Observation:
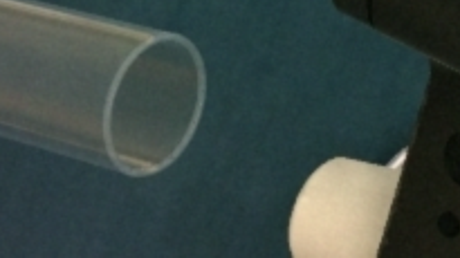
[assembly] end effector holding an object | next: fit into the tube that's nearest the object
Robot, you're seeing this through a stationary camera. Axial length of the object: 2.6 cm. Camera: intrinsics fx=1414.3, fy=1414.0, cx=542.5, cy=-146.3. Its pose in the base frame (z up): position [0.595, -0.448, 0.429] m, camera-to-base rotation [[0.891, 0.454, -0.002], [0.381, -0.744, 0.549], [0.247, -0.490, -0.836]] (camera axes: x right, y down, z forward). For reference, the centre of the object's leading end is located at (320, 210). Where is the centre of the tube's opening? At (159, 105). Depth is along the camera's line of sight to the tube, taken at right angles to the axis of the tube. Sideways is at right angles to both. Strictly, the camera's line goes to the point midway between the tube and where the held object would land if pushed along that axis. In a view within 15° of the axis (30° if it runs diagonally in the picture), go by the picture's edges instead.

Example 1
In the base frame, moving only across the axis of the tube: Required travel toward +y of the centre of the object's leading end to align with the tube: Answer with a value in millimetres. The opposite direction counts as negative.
+6
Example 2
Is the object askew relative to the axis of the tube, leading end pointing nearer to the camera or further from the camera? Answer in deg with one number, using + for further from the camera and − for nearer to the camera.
-2
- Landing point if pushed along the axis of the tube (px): (152, 161)
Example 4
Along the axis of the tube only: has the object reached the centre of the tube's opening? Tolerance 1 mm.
No
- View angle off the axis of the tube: 51°
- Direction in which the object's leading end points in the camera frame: [-0.88, -0.20, 0.43]
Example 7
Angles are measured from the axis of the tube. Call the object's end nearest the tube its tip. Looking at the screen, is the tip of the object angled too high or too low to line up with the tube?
Too high
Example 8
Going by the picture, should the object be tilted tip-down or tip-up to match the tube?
tip-down
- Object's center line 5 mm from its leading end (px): (350, 222)
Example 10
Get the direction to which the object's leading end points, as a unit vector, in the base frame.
[-0.88, 0.06, -0.48]
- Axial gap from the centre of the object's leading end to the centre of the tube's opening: 30 mm
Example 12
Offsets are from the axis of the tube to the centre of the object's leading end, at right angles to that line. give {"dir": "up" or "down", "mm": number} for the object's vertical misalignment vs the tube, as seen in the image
{"dir": "down", "mm": 8}
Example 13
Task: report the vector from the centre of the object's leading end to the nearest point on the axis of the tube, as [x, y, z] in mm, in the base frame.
[-2.7, 6.3, 4.4]
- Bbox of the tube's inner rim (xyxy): [113, 42, 202, 169]
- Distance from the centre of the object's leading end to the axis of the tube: 8 mm
